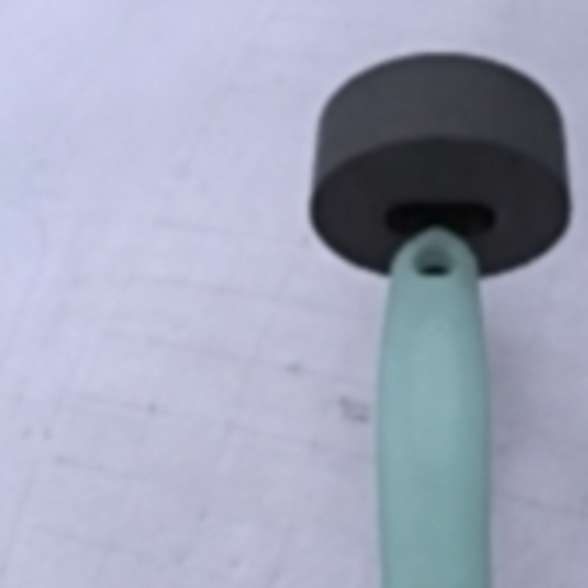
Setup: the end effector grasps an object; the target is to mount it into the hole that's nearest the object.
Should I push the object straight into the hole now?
No. Tilt the object's rear end 6.6° away from the viewer, pivoting on its leading end. Then slide it straight in.

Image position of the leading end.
[436, 238]

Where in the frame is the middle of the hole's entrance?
[440, 219]

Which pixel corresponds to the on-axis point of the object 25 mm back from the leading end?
[436, 352]

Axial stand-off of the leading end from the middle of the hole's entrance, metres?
0.0041 m

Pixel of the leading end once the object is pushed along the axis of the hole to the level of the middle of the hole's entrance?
[436, 220]
